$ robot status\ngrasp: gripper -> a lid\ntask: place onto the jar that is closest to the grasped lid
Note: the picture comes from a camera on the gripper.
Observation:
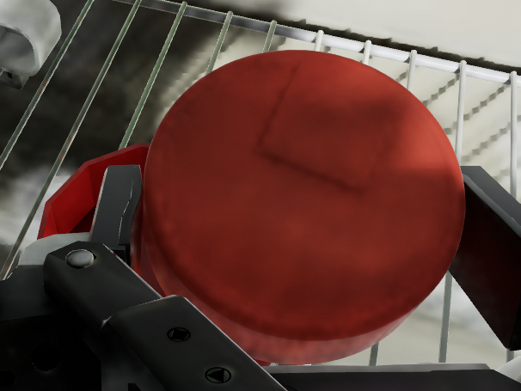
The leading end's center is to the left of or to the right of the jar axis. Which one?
Right

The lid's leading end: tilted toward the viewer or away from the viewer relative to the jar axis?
Away

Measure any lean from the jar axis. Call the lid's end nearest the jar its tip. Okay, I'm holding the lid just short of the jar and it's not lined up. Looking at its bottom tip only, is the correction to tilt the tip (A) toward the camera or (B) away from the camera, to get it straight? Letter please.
A
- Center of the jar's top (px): (157, 236)
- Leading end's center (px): (288, 219)
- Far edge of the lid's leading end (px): (298, 95)
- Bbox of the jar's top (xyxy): [36, 142, 277, 351]
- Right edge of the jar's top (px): (280, 251)
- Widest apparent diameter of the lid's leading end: 293 px
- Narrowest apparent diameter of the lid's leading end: 266 px
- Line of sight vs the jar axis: 31.0 degrees
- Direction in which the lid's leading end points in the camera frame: [-0.01, 0.46, 0.89]
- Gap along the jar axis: 11.9 mm
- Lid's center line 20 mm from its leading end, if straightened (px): (302, 166)
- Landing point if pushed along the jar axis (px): (282, 247)
